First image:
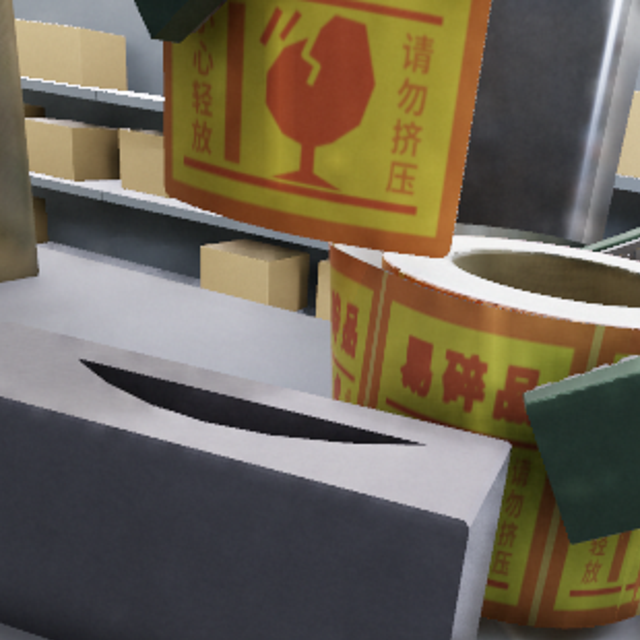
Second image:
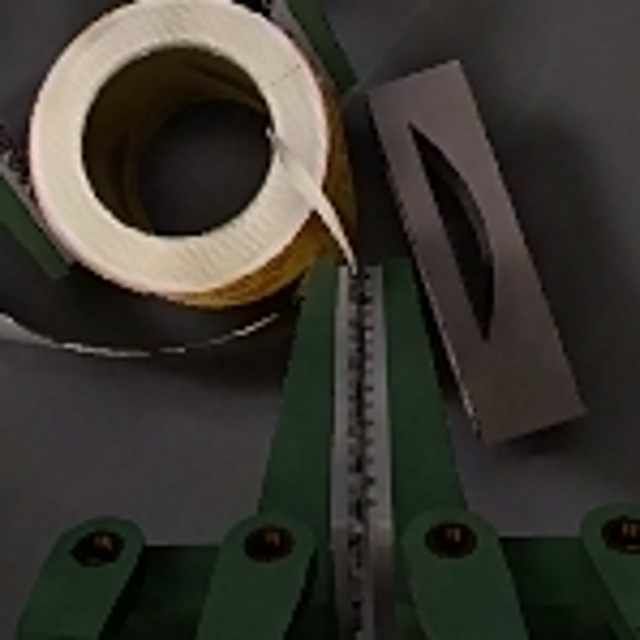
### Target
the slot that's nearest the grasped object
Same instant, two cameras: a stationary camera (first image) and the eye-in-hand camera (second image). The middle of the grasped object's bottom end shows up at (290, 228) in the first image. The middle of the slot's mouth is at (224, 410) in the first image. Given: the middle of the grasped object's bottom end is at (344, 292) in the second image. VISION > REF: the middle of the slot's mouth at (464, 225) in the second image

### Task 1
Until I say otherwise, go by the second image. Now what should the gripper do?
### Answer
Tilt the grasped object's top 2° toward the bottom of the picture, pivoting on its leading end. Shift the grasped object 26.1 mm to the right and 15.8 mm toward the top of the picture. Then slide it straight in.
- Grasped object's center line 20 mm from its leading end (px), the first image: (299, 95)
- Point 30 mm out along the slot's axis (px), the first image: (228, 173)
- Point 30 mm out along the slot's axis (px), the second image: (471, 208)
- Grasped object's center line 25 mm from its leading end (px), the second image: (338, 279)
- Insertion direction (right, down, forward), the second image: [0.09, 0.16, 0.98]
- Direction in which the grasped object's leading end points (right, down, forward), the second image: [0.08, 0.20, 0.98]
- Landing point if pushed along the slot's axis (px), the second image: (349, 296)
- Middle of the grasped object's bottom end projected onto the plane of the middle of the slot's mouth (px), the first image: (285, 343)
